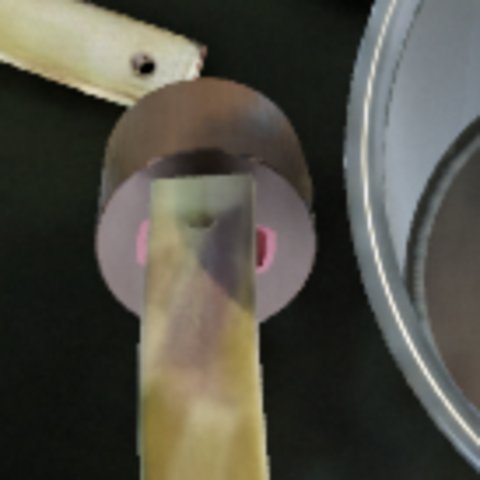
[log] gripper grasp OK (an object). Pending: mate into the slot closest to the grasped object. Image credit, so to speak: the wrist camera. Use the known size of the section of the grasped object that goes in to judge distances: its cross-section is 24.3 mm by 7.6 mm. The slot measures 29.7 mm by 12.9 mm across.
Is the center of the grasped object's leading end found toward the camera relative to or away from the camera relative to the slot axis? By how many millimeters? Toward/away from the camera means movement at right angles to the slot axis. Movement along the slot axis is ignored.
toward, 20 mm
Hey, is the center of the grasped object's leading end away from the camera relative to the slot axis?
no
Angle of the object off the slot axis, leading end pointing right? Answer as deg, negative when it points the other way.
0
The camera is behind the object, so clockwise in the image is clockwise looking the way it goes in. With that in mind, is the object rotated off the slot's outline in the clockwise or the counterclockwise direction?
It's rotated off in the counterclockwise direction.
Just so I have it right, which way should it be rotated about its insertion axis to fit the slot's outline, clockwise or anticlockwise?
Clockwise
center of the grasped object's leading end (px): [203, 185]
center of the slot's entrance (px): [206, 247]
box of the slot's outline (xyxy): [144, 221, 267, 272]
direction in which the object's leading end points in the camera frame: [-0.03, -0.51, 0.86]
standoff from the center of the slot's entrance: 5 mm
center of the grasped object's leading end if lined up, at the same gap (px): [206, 259]
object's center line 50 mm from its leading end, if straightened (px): [207, 313]
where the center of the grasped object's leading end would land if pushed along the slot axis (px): [202, 174]
